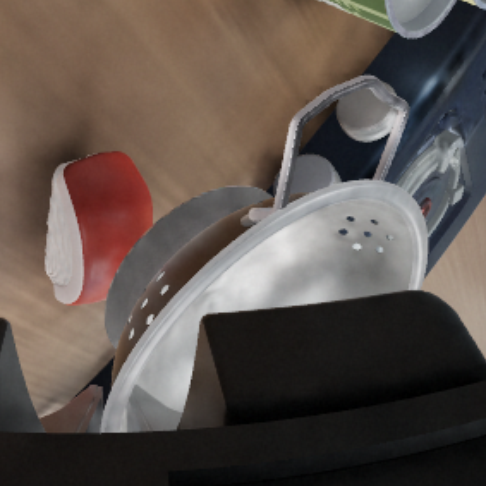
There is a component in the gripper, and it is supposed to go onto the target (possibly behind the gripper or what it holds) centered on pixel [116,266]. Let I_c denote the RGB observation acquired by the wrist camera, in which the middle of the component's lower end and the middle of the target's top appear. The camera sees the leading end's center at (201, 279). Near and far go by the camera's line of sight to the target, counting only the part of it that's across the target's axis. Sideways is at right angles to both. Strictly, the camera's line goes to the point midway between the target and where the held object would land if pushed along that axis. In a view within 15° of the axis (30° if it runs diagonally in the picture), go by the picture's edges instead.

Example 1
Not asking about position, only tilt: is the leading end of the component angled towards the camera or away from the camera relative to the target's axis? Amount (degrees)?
away, 6.9 degrees
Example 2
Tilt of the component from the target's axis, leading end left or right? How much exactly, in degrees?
right, 1.1 degrees
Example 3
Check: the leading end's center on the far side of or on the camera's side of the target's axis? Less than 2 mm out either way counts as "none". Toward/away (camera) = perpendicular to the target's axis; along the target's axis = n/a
camera's side
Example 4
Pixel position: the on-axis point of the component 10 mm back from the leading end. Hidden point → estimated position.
(222, 299)
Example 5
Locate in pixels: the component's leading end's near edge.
(151, 223)
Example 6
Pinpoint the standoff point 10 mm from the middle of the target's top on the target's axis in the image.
(132, 284)
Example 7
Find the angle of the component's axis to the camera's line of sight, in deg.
51.6 degrees
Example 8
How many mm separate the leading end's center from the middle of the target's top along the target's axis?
35.4 mm
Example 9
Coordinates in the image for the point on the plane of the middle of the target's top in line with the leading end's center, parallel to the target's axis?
(131, 212)
